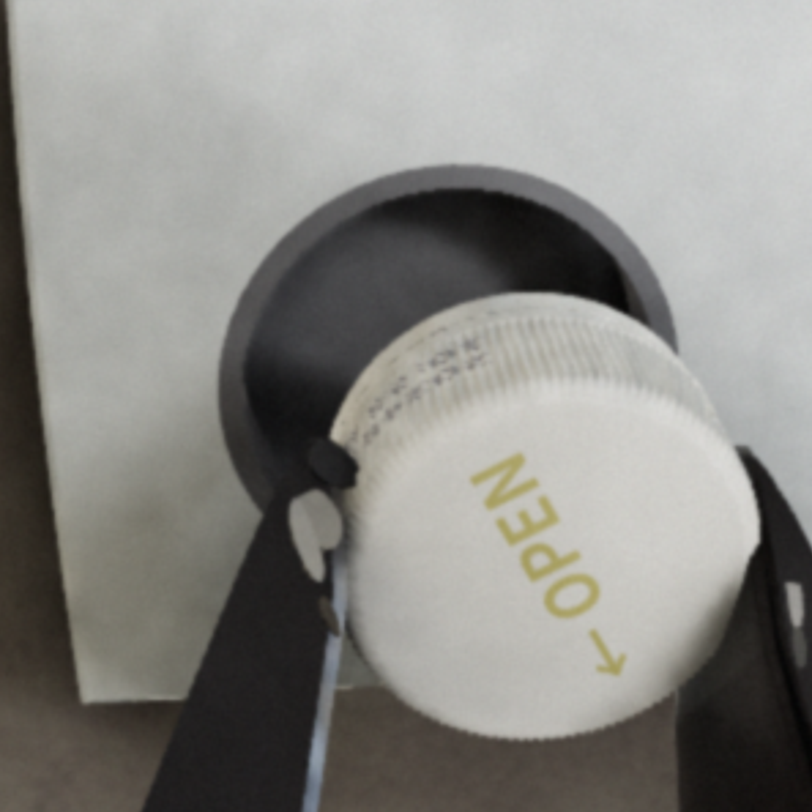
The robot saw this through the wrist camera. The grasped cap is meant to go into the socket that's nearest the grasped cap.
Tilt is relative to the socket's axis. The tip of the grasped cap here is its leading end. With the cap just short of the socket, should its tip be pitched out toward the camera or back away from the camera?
Back away from the camera

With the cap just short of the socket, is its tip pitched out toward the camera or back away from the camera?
Out toward the camera

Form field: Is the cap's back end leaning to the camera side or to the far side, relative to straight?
The back end leans 2° to the far side.

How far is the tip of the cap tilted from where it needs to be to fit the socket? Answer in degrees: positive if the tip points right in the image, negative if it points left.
+2°

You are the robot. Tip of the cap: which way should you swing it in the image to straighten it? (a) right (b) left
b

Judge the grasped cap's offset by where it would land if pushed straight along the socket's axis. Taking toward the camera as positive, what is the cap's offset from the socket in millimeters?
-2.6 mm

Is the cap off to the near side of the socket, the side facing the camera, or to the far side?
far

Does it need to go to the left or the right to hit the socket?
left

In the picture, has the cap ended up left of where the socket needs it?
No
